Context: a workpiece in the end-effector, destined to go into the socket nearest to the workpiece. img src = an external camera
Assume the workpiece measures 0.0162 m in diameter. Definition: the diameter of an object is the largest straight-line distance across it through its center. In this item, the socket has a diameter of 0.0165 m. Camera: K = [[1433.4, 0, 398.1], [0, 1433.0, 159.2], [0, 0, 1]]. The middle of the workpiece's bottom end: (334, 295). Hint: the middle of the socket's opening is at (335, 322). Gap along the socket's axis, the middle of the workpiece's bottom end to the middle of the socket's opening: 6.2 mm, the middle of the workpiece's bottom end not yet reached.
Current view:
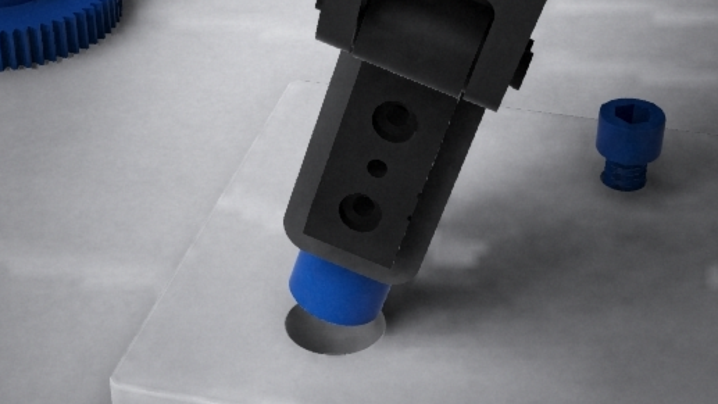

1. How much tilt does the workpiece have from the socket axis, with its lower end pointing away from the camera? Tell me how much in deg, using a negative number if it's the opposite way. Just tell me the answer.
1
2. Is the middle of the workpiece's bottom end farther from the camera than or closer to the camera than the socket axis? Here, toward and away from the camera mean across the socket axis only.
Closer
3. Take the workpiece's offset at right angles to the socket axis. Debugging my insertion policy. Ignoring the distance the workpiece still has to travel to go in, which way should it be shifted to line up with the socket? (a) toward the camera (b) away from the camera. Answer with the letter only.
b
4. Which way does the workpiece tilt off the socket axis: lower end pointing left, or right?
Left
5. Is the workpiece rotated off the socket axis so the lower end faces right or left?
Left
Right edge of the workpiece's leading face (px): (380, 306)
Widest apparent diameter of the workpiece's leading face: 96 px
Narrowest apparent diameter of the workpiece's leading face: 57 px
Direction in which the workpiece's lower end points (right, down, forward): [-0.31, 0.81, 0.50]
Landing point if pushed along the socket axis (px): (334, 324)
